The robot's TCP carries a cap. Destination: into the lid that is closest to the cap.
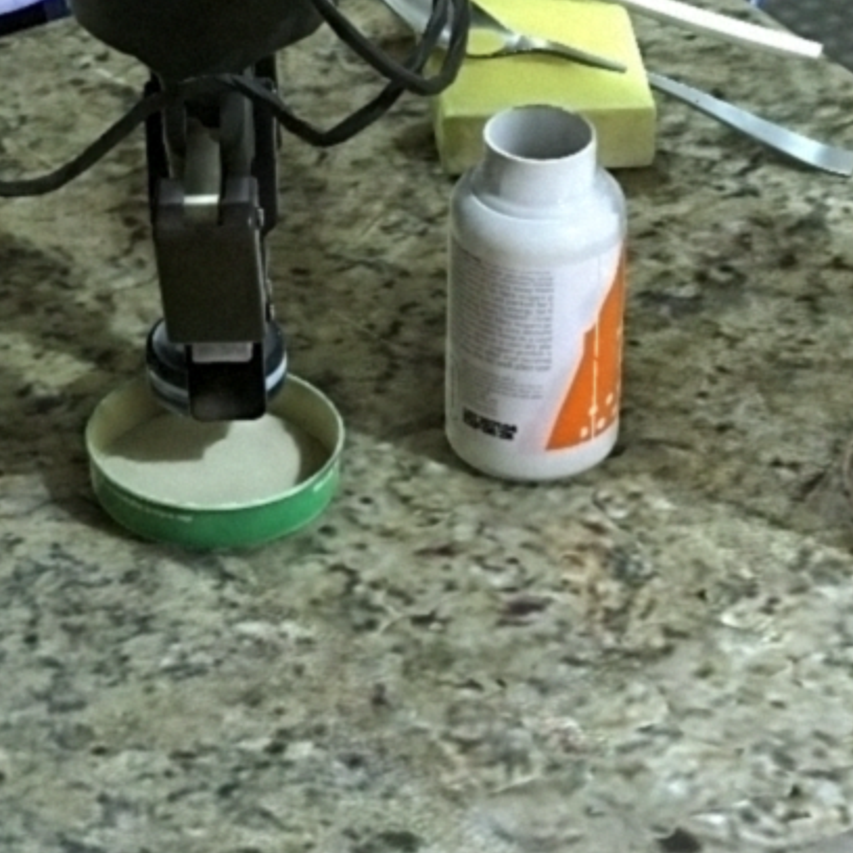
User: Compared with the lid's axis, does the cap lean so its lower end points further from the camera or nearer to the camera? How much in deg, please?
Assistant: further, 4°
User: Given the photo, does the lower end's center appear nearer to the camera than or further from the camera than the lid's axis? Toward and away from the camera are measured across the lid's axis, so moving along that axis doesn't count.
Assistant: further
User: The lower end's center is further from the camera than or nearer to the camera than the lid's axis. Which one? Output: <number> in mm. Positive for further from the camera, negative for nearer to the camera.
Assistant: 22
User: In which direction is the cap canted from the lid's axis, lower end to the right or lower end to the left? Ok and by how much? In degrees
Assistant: right, 2°
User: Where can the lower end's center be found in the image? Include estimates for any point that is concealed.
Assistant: (217, 378)
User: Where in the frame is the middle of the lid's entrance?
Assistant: (214, 432)
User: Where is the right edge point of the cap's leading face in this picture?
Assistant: (286, 375)
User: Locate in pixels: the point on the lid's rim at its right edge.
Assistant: (338, 429)
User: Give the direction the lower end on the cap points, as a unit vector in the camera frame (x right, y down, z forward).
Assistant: [-0.01, 0.78, 0.63]
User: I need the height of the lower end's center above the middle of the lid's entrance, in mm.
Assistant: 4 mm
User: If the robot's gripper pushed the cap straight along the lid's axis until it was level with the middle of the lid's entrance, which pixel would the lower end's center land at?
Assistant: (217, 388)
